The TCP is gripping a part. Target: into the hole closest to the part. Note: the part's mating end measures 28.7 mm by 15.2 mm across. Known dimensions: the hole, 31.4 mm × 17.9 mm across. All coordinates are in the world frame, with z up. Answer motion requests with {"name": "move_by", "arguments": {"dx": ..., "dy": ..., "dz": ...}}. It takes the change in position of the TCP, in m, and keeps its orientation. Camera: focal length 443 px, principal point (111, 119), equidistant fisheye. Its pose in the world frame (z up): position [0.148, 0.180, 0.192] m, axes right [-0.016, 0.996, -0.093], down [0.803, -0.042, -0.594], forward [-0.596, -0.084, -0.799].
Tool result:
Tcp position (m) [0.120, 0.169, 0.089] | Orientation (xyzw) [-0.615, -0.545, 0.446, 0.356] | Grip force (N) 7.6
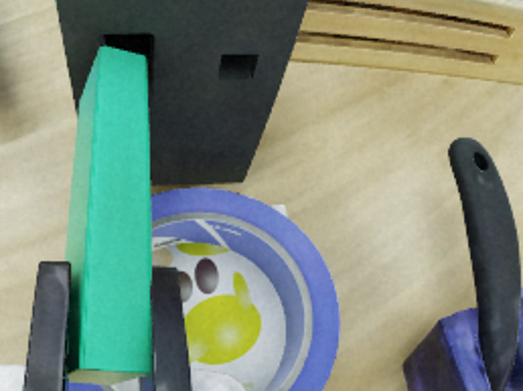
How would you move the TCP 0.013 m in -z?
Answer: {"name": "move_by", "arguments": {"dx": 0.000, "dy": 0.000, "dz": -0.013}}
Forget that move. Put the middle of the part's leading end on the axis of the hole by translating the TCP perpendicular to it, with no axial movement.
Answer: {"name": "move_by", "arguments": {"dx": 0.000, "dy": 0.005, "dz": 0.000}}
